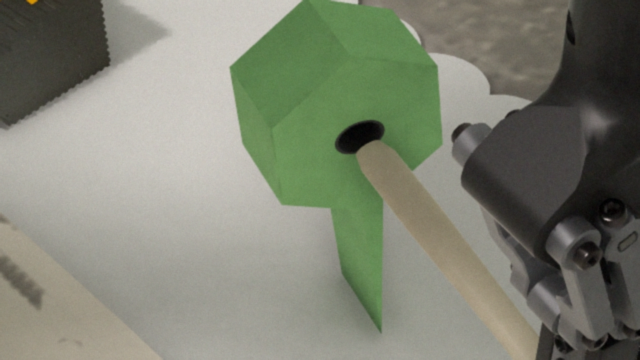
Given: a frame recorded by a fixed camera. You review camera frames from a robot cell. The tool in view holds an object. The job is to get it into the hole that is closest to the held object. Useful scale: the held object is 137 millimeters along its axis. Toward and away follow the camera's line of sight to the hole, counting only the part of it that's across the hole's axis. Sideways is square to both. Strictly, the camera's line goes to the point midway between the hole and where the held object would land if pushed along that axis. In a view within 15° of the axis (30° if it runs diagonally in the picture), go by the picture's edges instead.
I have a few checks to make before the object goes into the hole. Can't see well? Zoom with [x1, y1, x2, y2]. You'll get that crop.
[300, 60, 460, 220]
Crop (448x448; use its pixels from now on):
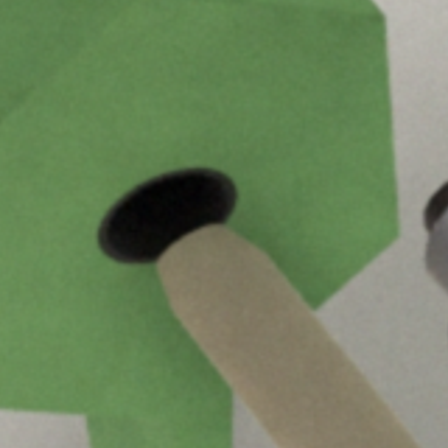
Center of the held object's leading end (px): (186, 240)
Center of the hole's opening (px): (167, 216)
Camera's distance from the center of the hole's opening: 50.2 cm
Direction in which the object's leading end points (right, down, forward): [-0.54, -0.71, 0.45]
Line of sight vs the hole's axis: 46 degrees
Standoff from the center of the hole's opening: 4 mm
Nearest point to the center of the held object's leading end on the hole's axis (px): (183, 238)
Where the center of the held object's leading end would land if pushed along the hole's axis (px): (170, 218)
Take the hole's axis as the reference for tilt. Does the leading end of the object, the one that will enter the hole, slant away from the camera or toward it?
toward
